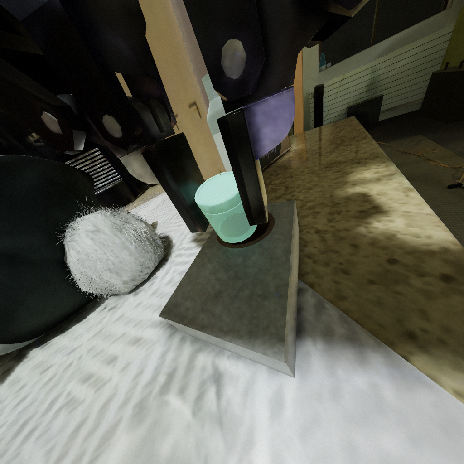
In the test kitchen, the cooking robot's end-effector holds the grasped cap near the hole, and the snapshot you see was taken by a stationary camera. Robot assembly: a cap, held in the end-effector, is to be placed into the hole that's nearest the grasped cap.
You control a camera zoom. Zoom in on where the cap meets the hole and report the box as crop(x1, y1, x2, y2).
crop(180, 160, 300, 280)
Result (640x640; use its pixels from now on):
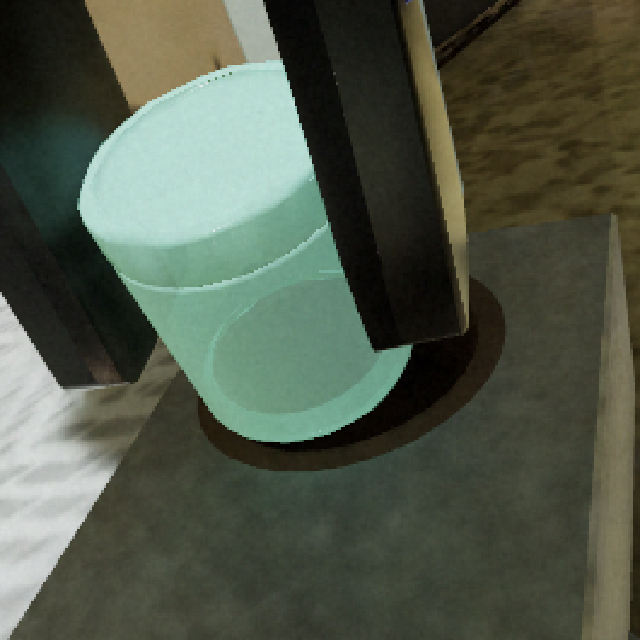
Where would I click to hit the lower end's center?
(303, 351)
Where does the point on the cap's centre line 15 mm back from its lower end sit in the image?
(252, 243)
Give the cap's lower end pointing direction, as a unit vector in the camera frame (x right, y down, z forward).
[0.33, 0.60, 0.73]
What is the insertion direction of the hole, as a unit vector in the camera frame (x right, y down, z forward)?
[0.35, 0.74, 0.57]
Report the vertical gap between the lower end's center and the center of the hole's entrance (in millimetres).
3 mm
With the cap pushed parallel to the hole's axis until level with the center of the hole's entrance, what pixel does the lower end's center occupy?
(313, 373)
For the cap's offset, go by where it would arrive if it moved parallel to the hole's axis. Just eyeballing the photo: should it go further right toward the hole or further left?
It should go further right.
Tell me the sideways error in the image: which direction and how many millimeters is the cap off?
Left, 4 mm
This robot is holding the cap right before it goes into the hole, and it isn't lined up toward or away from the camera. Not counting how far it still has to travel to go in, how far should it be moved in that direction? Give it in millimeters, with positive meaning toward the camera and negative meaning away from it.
-1 mm
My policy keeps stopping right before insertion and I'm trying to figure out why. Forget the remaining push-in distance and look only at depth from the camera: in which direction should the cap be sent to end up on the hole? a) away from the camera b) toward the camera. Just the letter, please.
a
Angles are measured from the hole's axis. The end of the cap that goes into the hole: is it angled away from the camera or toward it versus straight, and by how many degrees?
Away from the camera, 12°
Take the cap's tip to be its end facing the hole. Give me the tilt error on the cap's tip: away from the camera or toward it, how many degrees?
Away from the camera, 12°
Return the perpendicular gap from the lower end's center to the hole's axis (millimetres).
4 mm
